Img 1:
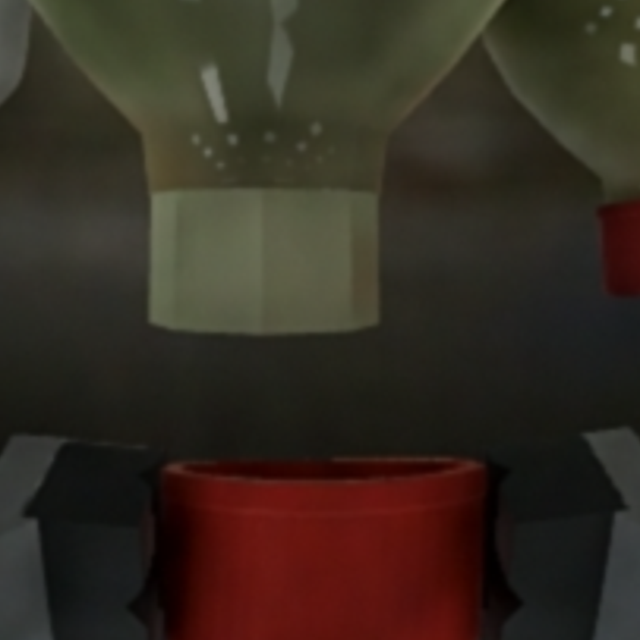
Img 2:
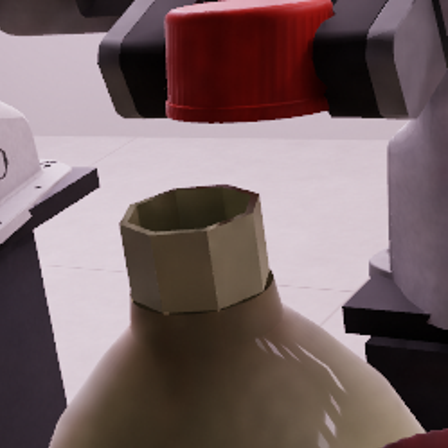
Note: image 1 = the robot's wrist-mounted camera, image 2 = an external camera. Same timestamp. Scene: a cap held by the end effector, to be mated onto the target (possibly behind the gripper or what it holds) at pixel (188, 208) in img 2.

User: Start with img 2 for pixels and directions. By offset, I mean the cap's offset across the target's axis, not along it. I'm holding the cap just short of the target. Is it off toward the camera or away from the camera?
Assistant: It's off away from the camera.
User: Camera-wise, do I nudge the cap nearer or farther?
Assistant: nearer
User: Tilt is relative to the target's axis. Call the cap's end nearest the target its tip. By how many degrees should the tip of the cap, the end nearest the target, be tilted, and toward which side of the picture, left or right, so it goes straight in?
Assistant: 4° to the right
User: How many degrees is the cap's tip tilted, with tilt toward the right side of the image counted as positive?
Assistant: -4°
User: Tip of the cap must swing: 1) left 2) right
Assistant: 2
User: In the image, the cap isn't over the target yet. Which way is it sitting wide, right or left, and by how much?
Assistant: Right, 14 mm
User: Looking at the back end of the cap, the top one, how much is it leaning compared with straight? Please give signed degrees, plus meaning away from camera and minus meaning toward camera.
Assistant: +7°
